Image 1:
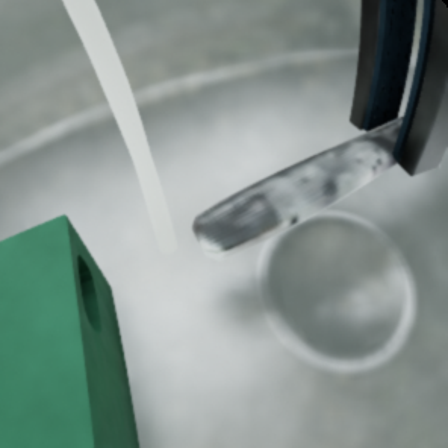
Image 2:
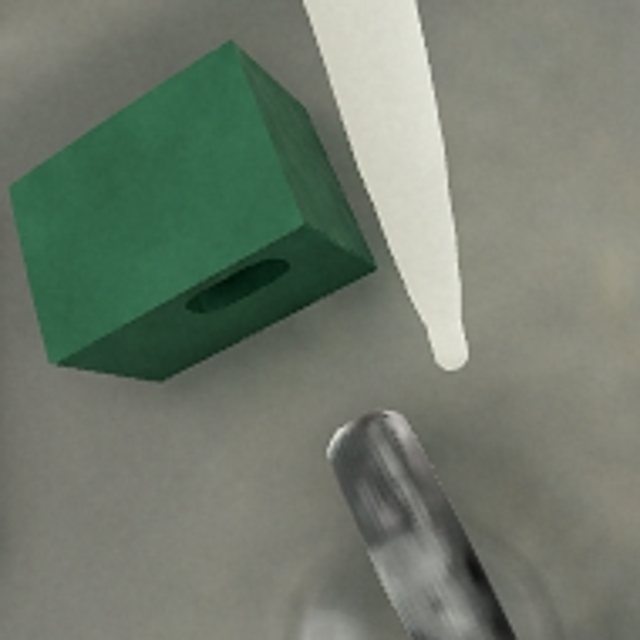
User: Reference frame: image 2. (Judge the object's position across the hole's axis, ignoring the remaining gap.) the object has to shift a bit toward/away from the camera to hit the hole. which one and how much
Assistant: toward, 3 mm

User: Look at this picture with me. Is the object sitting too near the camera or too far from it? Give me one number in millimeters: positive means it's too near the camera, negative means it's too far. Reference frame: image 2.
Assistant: -3 mm

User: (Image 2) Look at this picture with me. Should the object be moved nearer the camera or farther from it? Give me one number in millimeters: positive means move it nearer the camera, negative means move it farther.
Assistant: +3 mm

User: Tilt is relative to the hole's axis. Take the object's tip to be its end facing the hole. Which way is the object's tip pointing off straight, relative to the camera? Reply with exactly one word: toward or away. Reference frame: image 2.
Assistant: away

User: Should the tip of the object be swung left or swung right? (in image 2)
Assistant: It should be swung right.

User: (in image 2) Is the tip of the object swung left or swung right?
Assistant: It's swung left.

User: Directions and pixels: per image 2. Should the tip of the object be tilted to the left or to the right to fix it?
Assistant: The tip should be tilted to the right.

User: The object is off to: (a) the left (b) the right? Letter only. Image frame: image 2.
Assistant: b

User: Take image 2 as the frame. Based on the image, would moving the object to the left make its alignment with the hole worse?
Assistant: No

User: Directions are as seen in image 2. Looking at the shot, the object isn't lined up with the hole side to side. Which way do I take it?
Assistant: Left
